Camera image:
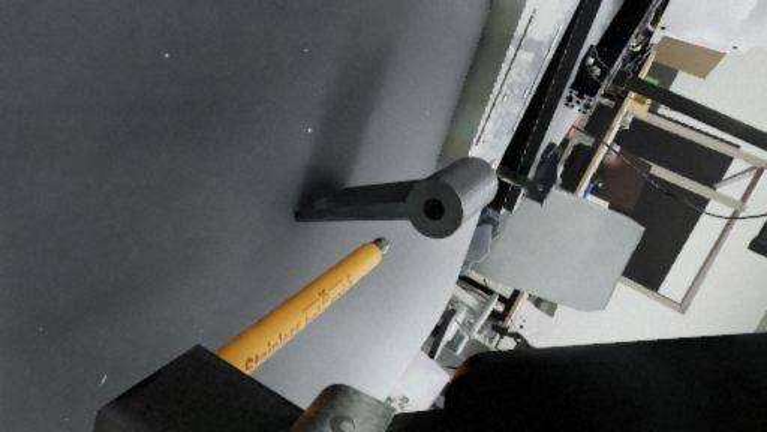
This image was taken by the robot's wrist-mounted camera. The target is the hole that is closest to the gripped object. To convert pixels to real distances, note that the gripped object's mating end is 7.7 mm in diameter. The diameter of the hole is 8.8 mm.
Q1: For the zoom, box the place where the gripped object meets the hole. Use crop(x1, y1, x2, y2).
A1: crop(320, 150, 470, 300)
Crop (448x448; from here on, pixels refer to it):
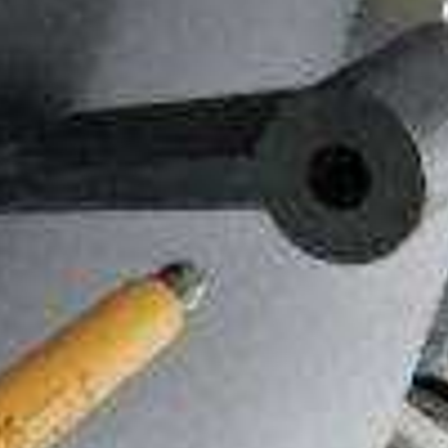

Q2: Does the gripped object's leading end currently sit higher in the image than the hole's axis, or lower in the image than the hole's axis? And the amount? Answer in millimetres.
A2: Lower, 5.2 mm

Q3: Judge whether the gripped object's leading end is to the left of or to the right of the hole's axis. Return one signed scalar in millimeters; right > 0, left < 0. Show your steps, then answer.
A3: Leading end at [187, 279], hole at [338, 178]
Gap along the axis ≈ 28.3 mm
Pushed straight in, it lands at [288, 208]
Its miss has a component of 49.4 px left
Scale that way ≈ 7.33 px/mm
Offset = 49.4 / 7.33 = 6.7 mm
=> -6.7

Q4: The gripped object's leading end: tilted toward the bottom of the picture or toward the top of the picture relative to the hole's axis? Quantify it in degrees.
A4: Down, 3°

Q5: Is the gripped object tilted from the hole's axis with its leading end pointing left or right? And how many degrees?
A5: Left, 6°
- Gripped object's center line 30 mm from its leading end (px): [76, 367]
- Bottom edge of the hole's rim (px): [337, 211]
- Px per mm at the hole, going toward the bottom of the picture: 7.6
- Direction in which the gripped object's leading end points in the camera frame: [0.36, -0.24, 0.90]
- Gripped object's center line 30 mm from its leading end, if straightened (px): [47, 378]
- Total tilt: 7°
